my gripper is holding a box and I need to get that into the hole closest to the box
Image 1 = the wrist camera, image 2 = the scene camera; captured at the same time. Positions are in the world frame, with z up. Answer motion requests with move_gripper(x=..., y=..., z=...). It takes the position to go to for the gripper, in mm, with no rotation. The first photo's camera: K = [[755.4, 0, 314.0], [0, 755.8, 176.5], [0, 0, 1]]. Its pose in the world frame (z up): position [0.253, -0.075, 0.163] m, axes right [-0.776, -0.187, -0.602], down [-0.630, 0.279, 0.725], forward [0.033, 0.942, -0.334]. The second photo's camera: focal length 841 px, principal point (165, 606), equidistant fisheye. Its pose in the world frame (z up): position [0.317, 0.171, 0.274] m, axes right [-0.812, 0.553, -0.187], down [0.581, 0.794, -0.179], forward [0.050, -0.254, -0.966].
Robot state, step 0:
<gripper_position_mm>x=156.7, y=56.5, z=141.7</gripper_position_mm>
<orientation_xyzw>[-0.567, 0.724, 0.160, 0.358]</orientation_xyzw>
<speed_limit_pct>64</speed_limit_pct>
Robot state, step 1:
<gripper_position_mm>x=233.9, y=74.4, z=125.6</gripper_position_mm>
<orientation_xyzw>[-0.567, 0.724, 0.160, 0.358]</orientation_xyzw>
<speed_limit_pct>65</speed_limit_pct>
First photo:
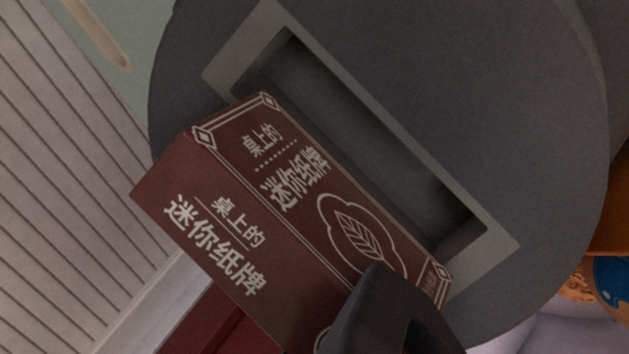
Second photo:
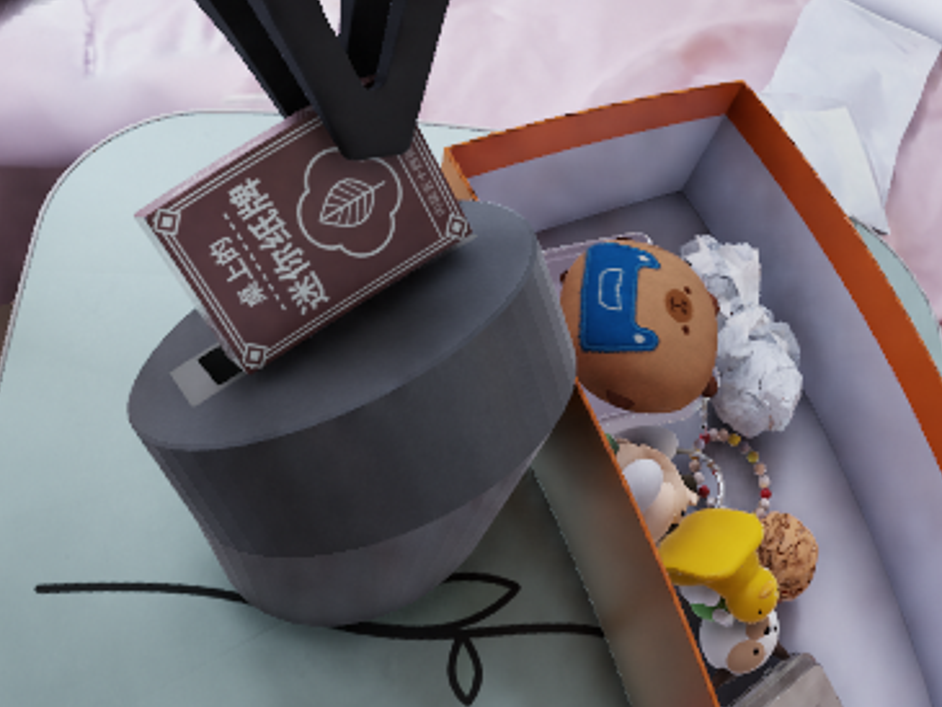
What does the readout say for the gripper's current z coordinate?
125.6
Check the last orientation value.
[-0.567, 0.724, 0.160, 0.358]
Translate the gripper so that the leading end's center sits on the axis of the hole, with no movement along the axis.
move_gripper(x=237.1, y=65.0, z=117.2)
